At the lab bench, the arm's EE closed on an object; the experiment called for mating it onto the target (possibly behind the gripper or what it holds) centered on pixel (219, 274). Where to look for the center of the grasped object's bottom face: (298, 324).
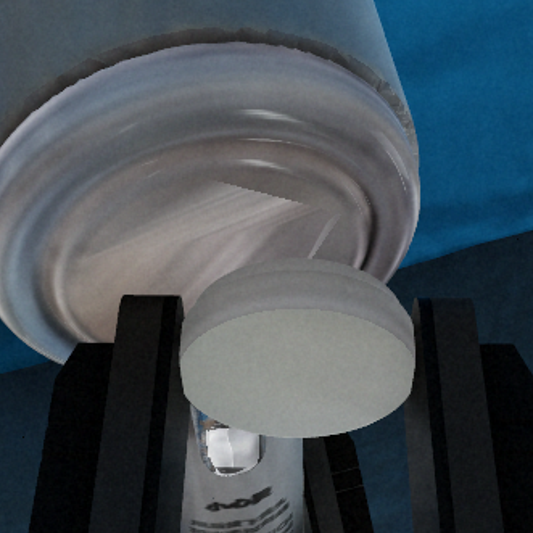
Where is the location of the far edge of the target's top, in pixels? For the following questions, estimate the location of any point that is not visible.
(248, 358)

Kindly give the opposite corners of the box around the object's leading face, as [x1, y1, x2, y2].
[190, 257, 403, 381]

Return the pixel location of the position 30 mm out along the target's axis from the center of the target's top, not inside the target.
(277, 486)

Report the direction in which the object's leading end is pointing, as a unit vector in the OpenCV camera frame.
[-0.04, -0.79, 0.62]

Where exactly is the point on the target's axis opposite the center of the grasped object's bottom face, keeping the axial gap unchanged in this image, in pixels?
(227, 302)

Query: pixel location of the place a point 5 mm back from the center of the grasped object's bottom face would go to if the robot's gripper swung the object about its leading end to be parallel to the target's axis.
(308, 355)

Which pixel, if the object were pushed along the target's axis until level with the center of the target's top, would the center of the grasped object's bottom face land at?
(289, 297)

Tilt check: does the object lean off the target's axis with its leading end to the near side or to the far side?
Far side

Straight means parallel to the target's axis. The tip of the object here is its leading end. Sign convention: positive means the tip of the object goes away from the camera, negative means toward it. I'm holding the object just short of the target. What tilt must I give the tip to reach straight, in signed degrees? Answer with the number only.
-2

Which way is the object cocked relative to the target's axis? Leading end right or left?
Right

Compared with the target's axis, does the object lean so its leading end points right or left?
Right

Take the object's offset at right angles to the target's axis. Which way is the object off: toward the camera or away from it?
Away from the camera, 8.8 mm.

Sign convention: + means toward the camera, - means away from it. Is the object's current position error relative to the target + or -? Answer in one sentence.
The error is -.
